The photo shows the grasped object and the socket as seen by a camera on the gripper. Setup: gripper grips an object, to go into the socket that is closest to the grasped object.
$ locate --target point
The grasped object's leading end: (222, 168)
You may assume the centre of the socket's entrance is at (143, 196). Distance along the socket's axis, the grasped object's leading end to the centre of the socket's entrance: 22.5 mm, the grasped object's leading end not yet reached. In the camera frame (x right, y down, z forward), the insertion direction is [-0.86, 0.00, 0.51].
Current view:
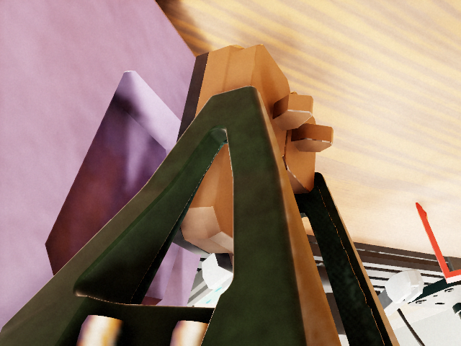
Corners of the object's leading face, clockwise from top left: (197, 49), (265, 127), (246, 280), (154, 233)
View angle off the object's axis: 57°
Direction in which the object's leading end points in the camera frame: [-0.84, 0.12, 0.53]
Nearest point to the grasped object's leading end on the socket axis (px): (199, 197)
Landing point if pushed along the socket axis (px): (168, 169)
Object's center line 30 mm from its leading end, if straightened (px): (309, 167)
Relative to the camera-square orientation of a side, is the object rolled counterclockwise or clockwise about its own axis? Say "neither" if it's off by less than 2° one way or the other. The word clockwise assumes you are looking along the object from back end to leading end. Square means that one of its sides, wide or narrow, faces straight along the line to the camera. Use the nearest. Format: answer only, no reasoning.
Clockwise
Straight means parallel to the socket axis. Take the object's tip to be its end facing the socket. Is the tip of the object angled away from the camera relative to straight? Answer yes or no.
yes
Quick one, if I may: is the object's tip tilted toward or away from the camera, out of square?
Away
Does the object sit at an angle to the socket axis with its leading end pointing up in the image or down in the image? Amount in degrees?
Down, 7°
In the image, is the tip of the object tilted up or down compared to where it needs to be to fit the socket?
down
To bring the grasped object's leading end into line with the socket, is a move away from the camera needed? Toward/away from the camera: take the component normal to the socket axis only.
No
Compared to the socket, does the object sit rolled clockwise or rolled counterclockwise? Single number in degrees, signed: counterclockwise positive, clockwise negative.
3
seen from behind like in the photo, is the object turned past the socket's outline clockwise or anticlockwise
anticlockwise
